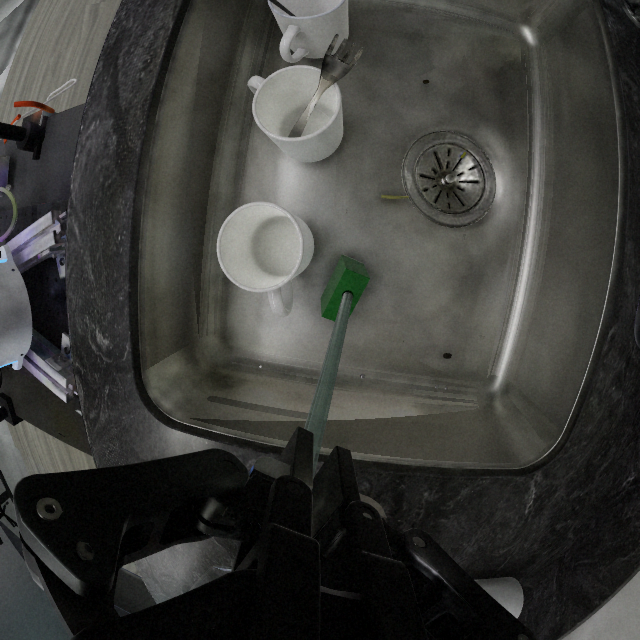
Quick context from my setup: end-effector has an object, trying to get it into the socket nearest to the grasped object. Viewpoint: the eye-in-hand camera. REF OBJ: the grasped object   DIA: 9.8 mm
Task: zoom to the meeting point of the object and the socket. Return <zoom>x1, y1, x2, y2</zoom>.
<zoom>300, 240, 400, 340</zoom>
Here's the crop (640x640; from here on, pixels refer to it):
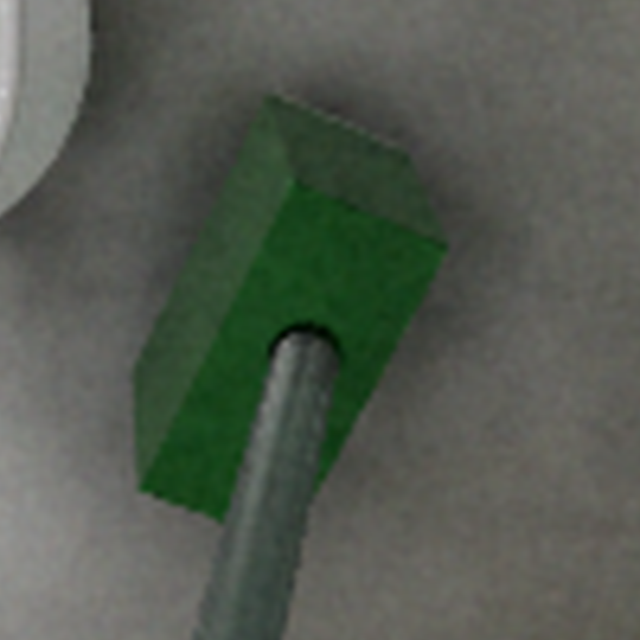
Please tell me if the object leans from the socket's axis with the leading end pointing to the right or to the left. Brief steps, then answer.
Leading end at (304, 365)
50 mm back along its center line: (268, 514)
If it were straight, that would be at (343, 532)
The difference has a component of 68.8 px to the left
At about 8.01 px/mm, that's 68.8 / 8.01 = 8.6 mm
Its back end leans asin(8.6 / 50) = 10° that way, so its leading end points to the right
Answer: right
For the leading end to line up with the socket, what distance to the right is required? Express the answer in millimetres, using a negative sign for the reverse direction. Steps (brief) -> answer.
Leading end at (304, 365), socket at (305, 356)
Gap along the axis ≈ 2.7 mm
Pushed straight in, it lands at (302, 357)
Its miss has a component of 3.0 px to the left
Scale that way ≈ 6.76 px/mm
Offset = 3.0 / 6.76 = 0.4 mm
Answer: +0.4
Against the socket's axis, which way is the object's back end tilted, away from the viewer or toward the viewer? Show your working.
Leading end at (304, 365)
50 mm back along its center line: (268, 514)
If it were straight, that would be at (343, 532)
The difference has a component of 30.7 px toward the viewer
At about 6.96 px/mm, that's 30.7 / 6.96 = 4.4 mm
Its back end leans asin(4.4 / 50) = 5° that way, so its leading end points away from the viewer
Answer: toward
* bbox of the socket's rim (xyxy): [267, 322, 342, 391]
